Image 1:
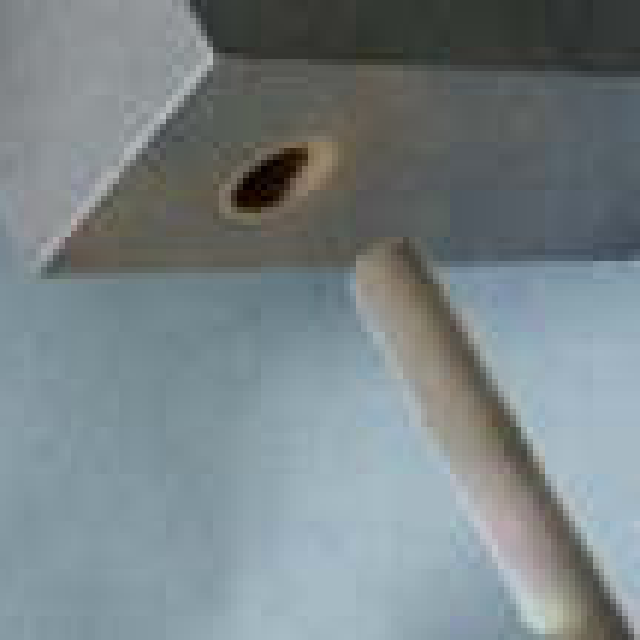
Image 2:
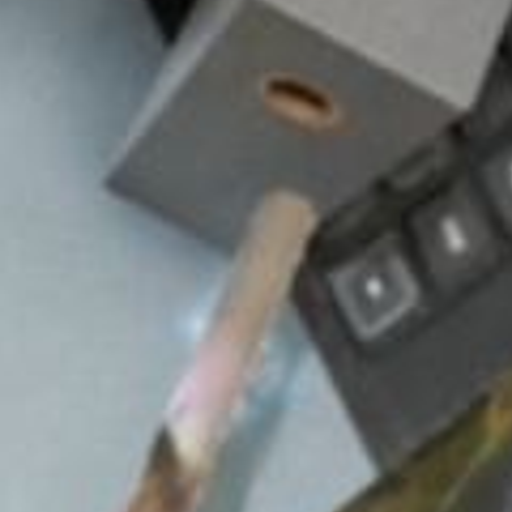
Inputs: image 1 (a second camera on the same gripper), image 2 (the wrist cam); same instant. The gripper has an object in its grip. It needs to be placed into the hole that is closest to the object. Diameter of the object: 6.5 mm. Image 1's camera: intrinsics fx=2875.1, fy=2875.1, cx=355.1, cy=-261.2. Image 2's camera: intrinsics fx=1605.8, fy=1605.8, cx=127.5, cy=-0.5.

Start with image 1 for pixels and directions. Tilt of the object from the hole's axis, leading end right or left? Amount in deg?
right, 1°

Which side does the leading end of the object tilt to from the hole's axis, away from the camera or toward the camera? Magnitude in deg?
away, 1°

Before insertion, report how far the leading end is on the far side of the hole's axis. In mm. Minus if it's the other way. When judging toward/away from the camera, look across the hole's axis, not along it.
-2

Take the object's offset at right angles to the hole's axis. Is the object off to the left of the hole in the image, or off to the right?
It's off to the right.

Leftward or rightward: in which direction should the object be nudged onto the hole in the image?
Leftward

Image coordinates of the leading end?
[380, 257]

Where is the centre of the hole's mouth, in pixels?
[279, 178]

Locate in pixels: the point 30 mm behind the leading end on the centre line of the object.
[559, 587]

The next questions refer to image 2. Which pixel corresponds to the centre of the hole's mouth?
[298, 100]

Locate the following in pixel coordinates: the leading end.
[292, 201]

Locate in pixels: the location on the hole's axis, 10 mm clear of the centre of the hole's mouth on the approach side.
[266, 170]

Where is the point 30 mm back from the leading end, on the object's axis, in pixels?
[190, 434]

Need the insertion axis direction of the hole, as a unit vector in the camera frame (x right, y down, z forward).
[0.42, -0.79, 0.45]

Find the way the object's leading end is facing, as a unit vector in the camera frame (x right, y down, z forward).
[0.42, -0.78, 0.46]

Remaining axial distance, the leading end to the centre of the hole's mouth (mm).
11 mm

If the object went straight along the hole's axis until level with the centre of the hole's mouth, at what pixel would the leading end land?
[328, 121]

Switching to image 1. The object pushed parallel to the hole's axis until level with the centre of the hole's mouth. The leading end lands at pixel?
[317, 144]

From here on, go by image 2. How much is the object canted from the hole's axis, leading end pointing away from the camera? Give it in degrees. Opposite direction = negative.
+1
